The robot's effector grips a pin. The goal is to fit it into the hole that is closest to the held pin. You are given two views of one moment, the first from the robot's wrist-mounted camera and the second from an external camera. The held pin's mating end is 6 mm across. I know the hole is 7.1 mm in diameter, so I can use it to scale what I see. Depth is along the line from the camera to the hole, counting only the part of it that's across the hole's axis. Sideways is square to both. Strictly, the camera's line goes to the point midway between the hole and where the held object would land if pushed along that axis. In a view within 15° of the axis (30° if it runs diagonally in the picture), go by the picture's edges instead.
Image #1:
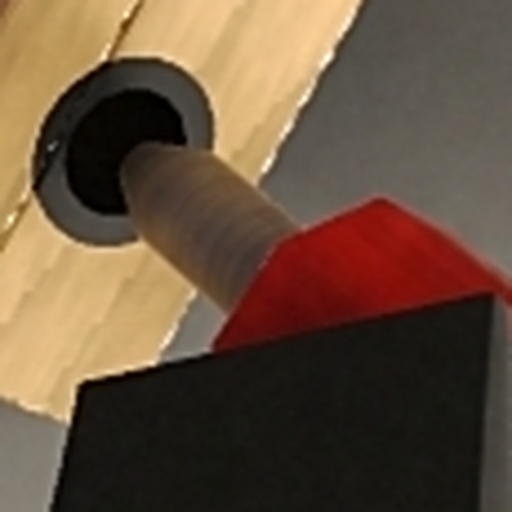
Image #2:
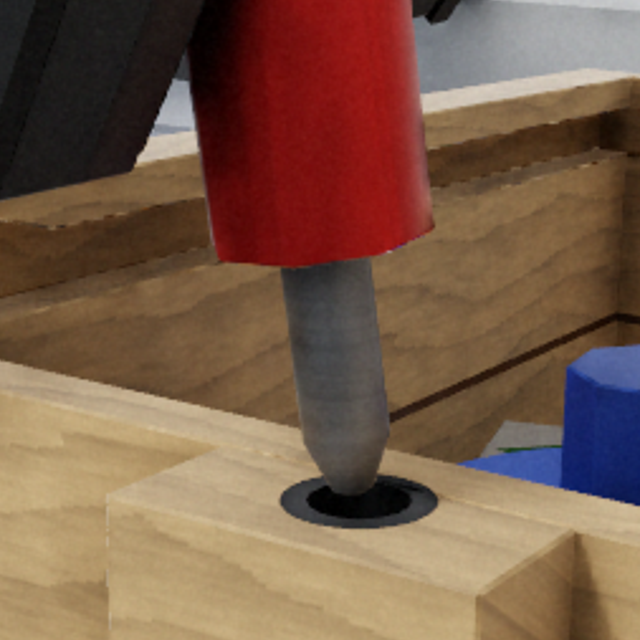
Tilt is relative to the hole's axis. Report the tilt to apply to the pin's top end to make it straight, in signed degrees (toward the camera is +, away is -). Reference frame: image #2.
-2.4°

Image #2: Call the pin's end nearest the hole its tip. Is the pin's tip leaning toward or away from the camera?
It's leaning away from the camera.

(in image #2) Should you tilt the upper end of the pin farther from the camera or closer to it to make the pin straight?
farther

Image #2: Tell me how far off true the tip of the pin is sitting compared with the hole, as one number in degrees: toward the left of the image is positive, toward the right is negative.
-7.6°
